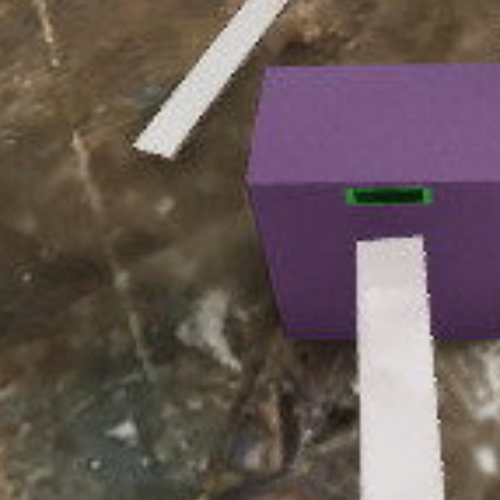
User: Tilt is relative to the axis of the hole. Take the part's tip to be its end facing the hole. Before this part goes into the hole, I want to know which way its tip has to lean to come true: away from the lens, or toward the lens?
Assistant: Toward the lens
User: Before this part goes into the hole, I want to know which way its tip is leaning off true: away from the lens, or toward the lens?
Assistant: Away from the lens
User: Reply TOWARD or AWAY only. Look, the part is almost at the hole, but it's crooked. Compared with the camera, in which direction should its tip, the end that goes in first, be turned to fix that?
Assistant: TOWARD
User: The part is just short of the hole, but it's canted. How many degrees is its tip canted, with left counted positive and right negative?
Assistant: +4°
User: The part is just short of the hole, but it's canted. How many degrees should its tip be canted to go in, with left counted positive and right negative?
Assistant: -4°
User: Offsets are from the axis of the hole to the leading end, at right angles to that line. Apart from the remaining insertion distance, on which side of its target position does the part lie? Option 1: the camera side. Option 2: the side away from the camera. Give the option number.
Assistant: 1
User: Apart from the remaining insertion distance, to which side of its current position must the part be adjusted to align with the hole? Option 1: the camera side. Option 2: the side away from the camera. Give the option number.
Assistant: 2
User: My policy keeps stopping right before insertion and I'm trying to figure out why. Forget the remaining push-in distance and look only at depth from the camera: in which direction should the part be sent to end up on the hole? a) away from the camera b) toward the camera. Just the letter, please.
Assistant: a
